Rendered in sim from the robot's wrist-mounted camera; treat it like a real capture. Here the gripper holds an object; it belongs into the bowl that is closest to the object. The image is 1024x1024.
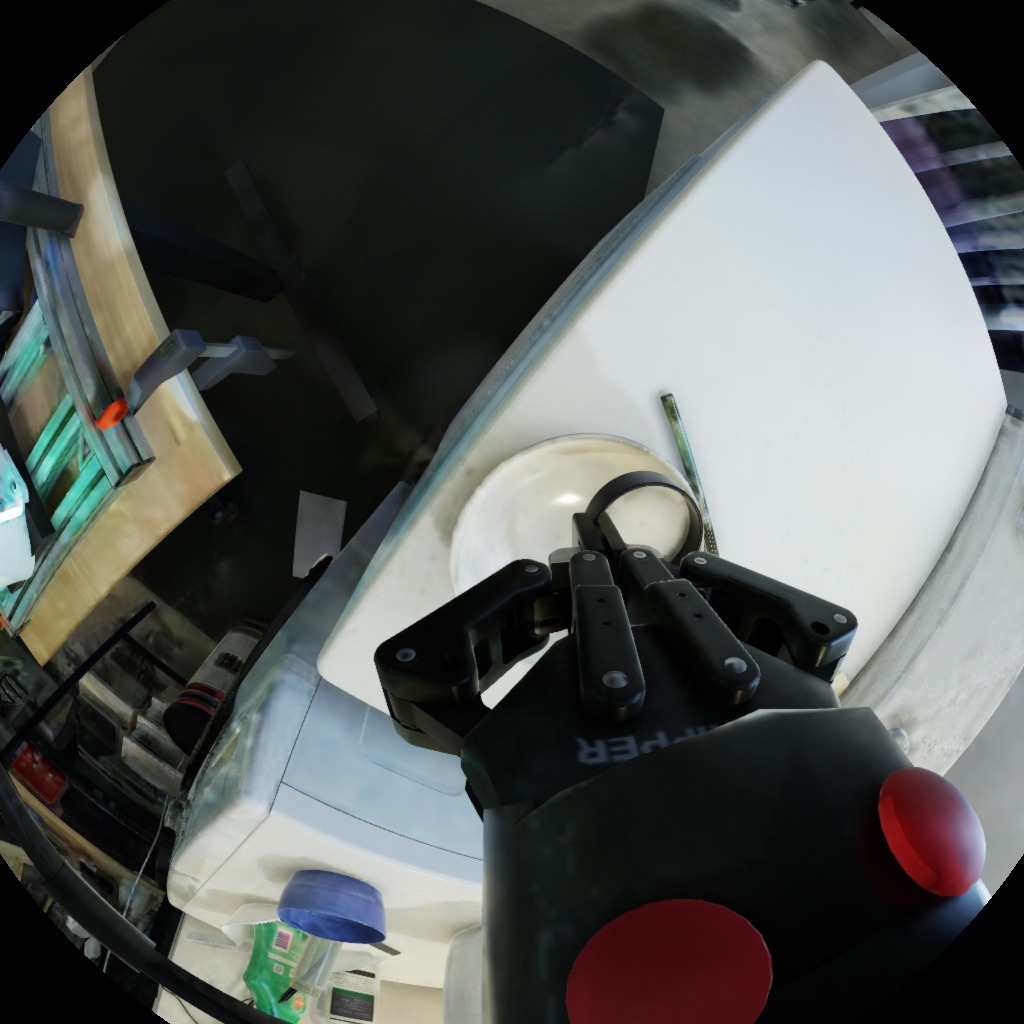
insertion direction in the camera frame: [-0.10, -0.31, 0.95]
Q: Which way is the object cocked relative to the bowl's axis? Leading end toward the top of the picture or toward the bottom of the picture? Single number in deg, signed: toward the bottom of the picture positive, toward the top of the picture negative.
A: -5.6
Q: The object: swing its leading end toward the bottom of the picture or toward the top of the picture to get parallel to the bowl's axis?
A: down
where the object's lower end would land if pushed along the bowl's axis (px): [613, 503]
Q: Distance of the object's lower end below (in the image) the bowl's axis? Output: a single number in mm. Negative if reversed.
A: -35.1
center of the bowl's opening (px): [582, 568]
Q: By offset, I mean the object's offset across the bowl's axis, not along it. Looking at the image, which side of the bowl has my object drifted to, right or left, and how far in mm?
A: Right, 13.6 mm
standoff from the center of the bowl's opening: 33.5 mm
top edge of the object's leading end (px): [644, 469]
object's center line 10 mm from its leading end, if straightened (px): [646, 534]
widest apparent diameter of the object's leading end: 115 px
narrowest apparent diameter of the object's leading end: 99 px
